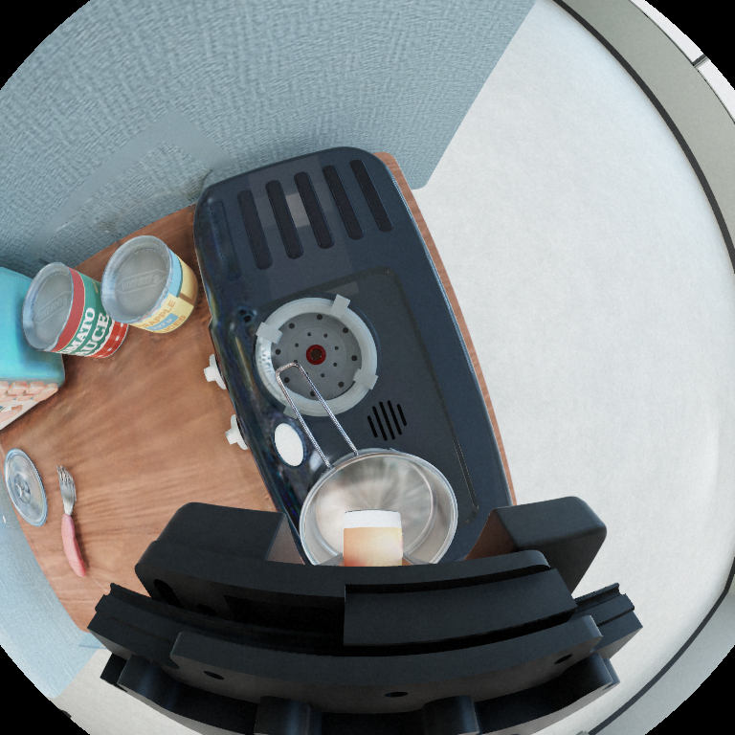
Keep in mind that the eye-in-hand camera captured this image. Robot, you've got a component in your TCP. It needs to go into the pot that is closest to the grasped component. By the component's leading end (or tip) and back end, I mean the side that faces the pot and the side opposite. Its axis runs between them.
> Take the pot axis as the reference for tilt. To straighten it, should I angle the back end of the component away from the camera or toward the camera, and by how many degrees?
Toward the camera, 9 degrees
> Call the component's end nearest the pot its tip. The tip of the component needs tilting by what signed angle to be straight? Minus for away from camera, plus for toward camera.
-9°
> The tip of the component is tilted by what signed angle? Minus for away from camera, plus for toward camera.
+9°
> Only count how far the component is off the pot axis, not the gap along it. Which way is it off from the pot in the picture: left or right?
Left
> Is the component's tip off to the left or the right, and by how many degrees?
The right, 10°
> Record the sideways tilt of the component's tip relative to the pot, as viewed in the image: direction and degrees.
Right, 10°
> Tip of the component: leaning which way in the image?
Right
